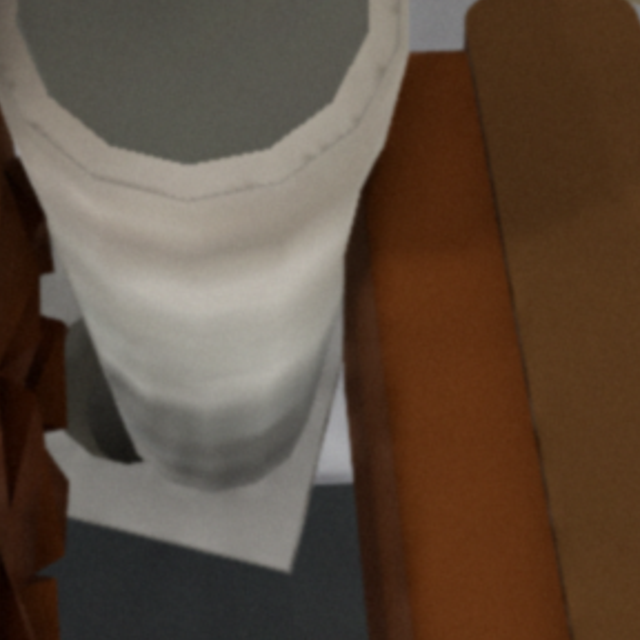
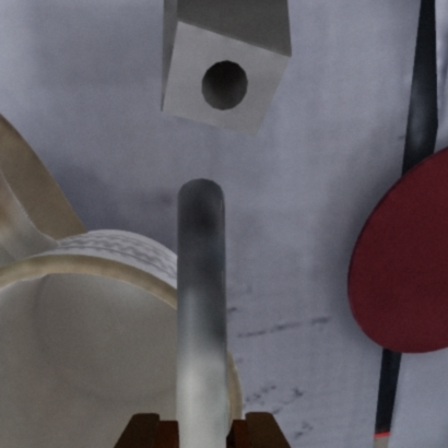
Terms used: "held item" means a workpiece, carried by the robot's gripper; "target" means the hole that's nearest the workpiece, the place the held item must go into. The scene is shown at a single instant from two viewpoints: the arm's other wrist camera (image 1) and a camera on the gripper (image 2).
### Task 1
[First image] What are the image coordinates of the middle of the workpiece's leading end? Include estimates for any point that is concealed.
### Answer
(215, 398)
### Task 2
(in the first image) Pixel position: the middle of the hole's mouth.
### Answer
(130, 380)
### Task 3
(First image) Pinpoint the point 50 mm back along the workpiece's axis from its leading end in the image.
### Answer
(202, 159)
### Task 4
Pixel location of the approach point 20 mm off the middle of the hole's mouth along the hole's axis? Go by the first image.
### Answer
(114, 358)
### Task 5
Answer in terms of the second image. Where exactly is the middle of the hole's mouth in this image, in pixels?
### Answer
(224, 86)
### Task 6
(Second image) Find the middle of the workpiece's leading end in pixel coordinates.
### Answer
(200, 194)
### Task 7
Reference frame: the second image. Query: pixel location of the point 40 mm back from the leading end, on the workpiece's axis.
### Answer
(202, 400)
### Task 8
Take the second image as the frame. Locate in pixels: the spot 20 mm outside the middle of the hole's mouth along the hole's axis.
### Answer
(226, 163)
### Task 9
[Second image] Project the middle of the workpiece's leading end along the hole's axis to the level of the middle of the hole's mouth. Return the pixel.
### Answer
(200, 73)
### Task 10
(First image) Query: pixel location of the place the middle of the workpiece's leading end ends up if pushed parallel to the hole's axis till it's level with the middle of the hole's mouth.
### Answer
(218, 423)
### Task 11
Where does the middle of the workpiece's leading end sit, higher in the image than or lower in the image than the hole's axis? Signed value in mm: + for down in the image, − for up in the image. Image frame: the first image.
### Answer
+2.6
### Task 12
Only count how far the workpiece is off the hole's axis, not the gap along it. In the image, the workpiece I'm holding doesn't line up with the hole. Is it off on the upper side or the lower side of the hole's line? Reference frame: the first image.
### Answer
lower
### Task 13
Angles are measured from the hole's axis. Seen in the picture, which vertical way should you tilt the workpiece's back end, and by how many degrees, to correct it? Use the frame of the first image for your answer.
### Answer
Down, 4°
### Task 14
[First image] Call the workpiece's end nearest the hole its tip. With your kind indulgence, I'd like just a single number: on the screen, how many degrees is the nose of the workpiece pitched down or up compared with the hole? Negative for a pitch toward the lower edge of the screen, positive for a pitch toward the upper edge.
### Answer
-4°
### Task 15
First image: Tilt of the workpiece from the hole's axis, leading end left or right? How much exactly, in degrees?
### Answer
0°
